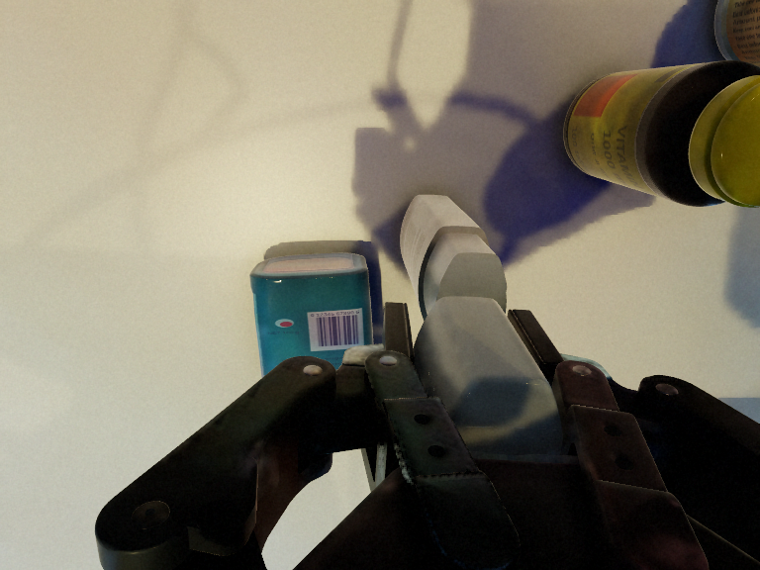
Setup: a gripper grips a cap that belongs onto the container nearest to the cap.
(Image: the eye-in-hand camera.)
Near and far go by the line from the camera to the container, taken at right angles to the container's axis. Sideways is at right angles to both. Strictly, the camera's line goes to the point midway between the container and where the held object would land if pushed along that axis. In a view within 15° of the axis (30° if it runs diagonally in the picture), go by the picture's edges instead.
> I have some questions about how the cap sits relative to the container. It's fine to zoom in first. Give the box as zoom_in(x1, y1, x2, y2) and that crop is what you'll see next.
zoom_in(310, 190, 630, 510)
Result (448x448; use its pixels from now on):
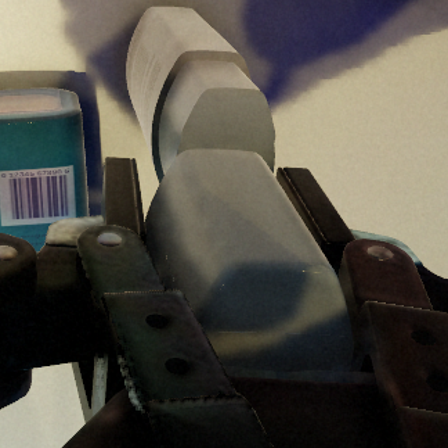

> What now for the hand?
Move the cap 11.3 mm right and 2.8 mm toward the camera. Then push it straight on.
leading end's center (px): (208, 248)
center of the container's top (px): (224, 167)
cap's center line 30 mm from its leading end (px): (240, 338)
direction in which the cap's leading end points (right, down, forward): [-0.04, -0.36, 0.93]
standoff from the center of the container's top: 25.9 mm
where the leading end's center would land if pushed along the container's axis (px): (187, 195)
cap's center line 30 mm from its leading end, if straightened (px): (242, 335)
